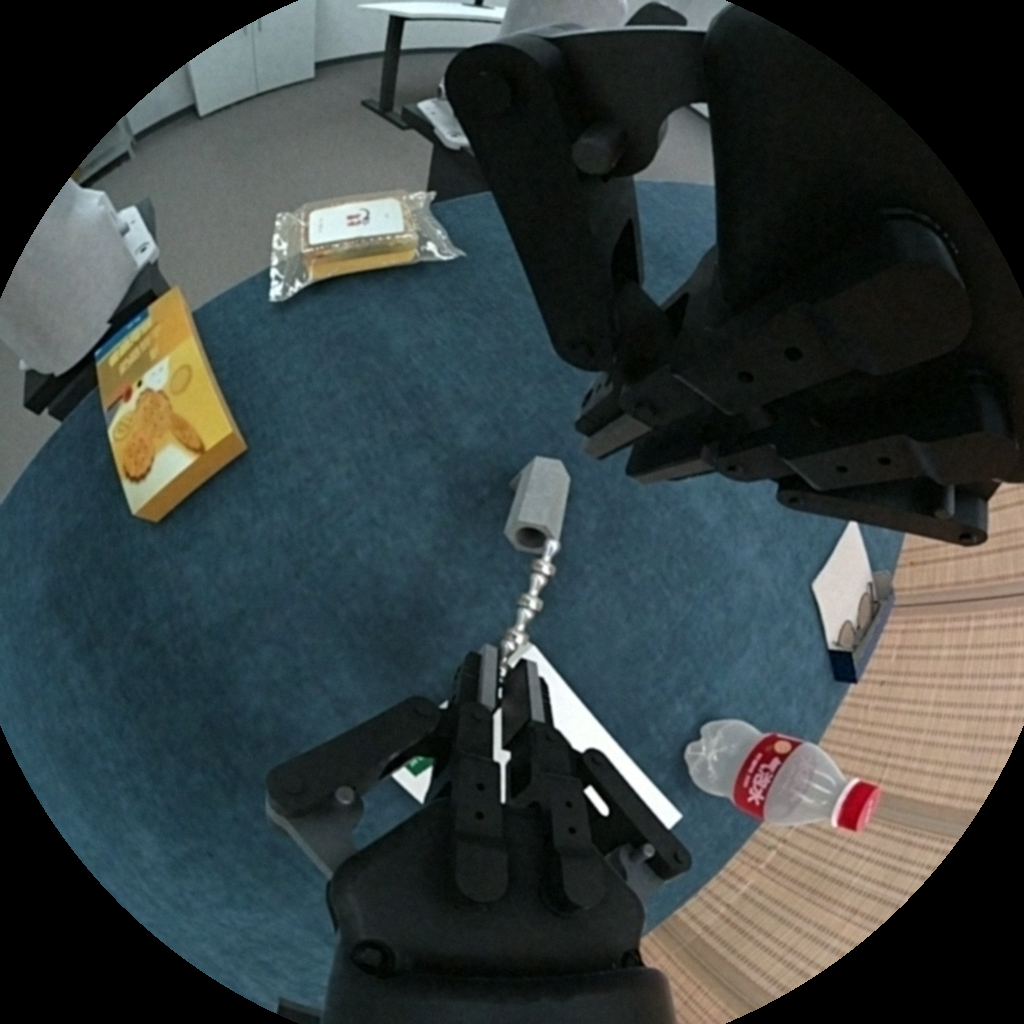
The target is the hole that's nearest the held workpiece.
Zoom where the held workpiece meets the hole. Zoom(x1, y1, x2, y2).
zoom(510, 500, 650, 640)
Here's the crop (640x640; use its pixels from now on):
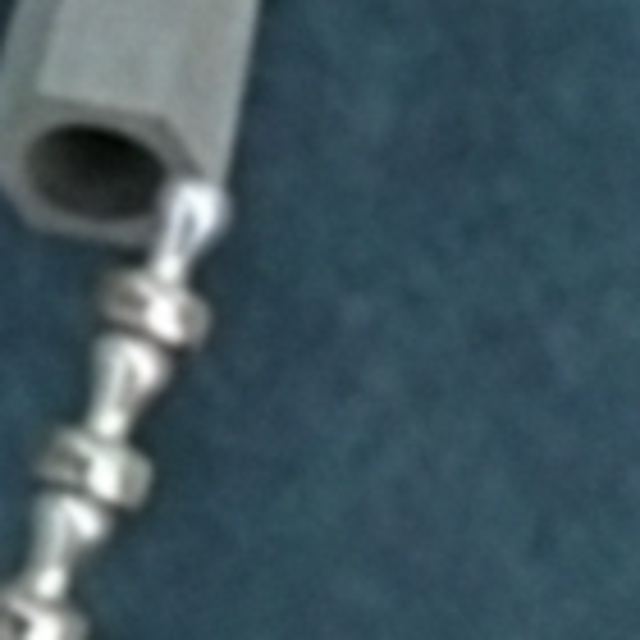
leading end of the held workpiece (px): (200, 184)
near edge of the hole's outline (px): (104, 126)
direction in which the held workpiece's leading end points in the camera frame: [0.38, -0.89, 0.25]
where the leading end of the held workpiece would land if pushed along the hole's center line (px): (204, 165)
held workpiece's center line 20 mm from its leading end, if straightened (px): (166, 352)

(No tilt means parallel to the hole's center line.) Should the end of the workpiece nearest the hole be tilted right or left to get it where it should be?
left

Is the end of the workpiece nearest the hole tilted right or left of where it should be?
right

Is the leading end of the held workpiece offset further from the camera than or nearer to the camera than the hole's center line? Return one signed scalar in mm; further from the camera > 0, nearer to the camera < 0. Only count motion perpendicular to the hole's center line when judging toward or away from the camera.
-5.2

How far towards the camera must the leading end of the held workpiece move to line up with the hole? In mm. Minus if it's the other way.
-5.2

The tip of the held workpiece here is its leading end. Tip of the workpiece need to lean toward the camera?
No

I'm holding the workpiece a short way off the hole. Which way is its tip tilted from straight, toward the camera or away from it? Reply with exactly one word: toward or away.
toward
